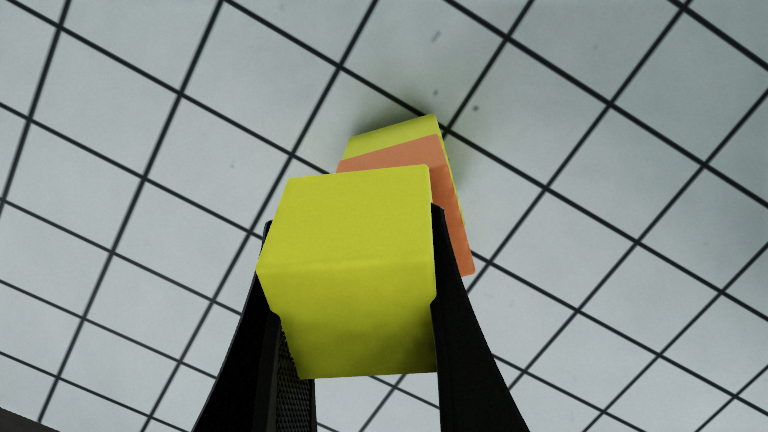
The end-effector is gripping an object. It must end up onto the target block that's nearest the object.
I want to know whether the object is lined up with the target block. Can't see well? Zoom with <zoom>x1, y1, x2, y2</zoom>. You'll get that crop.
<zoom>140, 12, 560, 432</zoom>
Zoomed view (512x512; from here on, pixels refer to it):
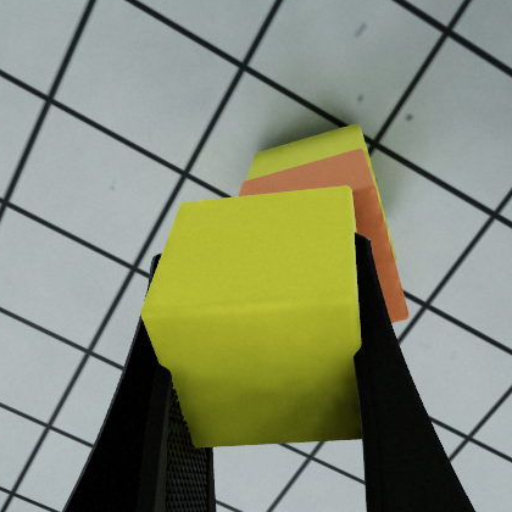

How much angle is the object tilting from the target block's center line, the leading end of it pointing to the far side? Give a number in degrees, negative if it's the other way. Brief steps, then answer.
If it were straight, the object would be seen about 25° from end-on
It's seen about 37° from end-on
Its back end leans 37 - 25 = 12° to the far side, so its leading end points to the near side
So: -12

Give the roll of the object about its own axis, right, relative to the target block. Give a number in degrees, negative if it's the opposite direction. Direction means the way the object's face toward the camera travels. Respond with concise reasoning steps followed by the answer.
Across its leading end, its midline runs from [199, 269] to [359, 255]
Matched to the target block, that would run from [203, 278] to [357, 245]
So it's rolled about 9° right
So: 9

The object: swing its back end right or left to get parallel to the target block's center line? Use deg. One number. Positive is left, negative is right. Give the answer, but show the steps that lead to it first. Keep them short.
Leading end at [278, 262]
30 mm back along its center line: [265, 364]
If it were straight, that would be at [270, 334]
The difference has a component of 4.5 px left
At about 5.74 px/mm, that's 4.5 / 5.74 = 0.8 mm
Its back end leans asin(0.8 / 30) = 2° that way, so its leading end points right
So: -2

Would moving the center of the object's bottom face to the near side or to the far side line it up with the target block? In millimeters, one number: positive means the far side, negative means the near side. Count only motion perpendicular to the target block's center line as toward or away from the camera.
5.9

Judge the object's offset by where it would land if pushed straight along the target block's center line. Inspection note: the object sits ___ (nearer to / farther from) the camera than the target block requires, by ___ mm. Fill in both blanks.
Nearer to, 5.9 mm

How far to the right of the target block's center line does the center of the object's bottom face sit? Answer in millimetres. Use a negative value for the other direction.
-9.6

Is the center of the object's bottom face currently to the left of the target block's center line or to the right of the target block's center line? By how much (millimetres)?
left, 9.6 mm

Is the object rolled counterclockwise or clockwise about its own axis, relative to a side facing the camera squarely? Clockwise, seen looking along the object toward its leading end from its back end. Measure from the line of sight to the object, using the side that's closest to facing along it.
counterclockwise

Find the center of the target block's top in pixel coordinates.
[321, 275]

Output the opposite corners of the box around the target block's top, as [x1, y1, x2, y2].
[226, 184, 411, 355]

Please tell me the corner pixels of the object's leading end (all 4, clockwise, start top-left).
[179, 200], [351, 182], [366, 317], [216, 328]

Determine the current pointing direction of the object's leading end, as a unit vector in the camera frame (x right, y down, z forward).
[0.05, -0.59, 0.81]

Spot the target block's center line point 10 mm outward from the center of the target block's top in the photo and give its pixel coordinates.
[322, 295]

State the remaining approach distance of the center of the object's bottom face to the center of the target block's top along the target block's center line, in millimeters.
6.6 mm

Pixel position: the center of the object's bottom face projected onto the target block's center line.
[321, 288]

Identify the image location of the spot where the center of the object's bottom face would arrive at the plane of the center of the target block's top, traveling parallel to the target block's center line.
[279, 249]
